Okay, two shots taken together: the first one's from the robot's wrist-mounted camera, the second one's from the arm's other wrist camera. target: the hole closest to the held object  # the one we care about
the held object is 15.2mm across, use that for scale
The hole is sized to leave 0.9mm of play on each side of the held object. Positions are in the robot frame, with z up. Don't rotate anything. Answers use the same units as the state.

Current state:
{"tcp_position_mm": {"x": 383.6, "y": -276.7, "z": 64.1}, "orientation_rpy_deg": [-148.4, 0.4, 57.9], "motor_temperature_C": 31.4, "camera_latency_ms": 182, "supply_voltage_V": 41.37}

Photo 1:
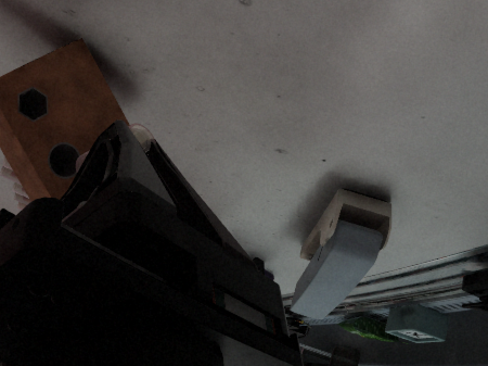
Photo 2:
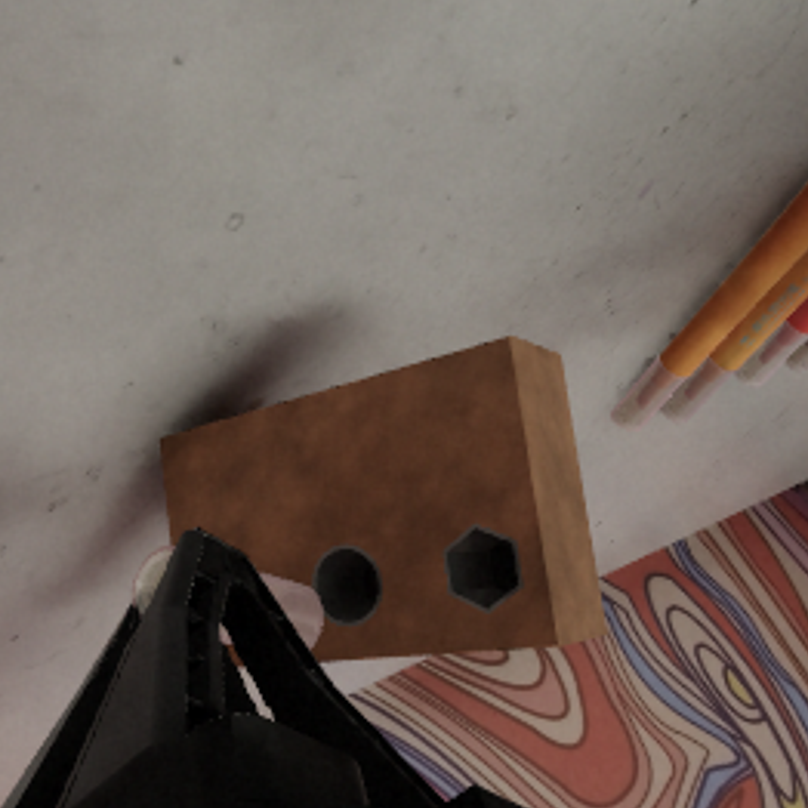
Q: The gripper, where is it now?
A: {"x": 383.6, "y": -276.7, "z": 64.1}
